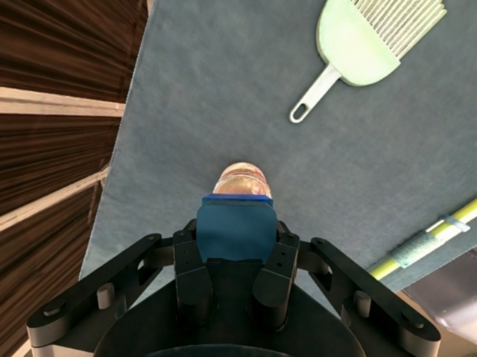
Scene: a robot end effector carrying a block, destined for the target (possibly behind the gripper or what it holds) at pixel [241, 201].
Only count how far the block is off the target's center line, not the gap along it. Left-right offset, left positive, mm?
3.9 mm
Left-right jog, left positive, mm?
-3.9 mm
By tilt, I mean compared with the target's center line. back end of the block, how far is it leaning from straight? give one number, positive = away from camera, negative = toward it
-22°
